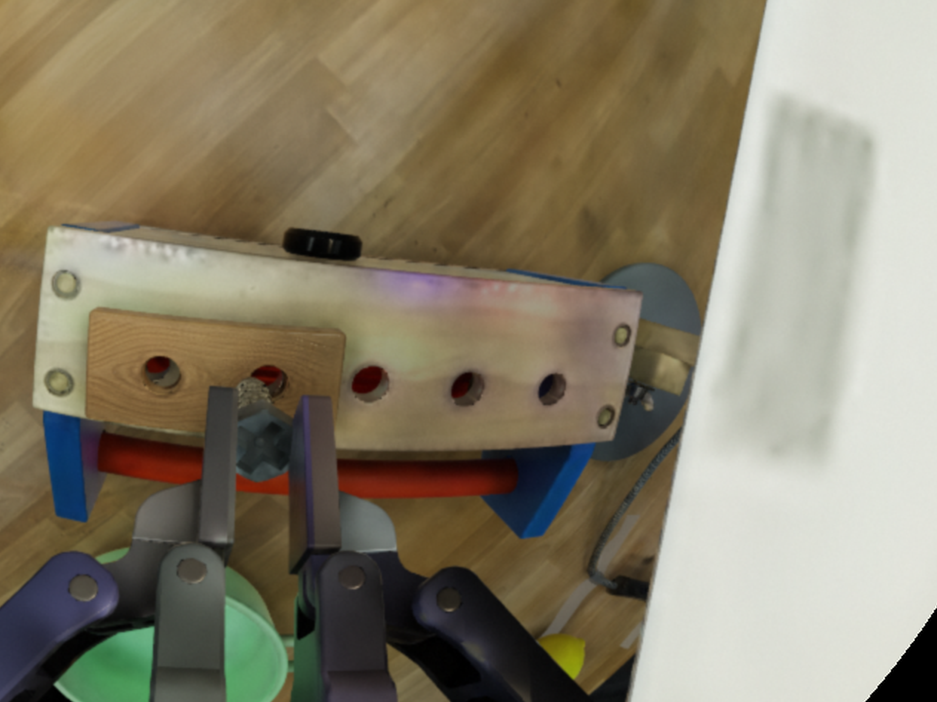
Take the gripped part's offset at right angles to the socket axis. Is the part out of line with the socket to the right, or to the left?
left

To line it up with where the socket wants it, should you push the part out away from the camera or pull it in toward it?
Push out

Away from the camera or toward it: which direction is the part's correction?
Away from the camera.
